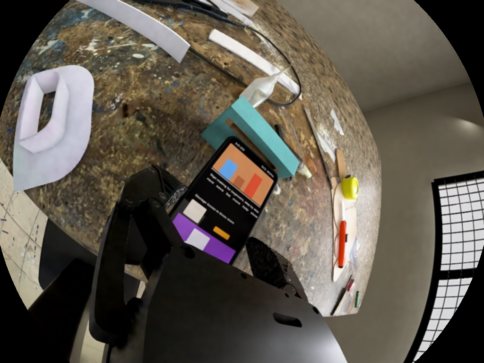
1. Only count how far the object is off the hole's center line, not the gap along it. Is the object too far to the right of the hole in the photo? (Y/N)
Y

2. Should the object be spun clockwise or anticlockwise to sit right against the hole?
clockwise

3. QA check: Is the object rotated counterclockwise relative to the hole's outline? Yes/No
Yes
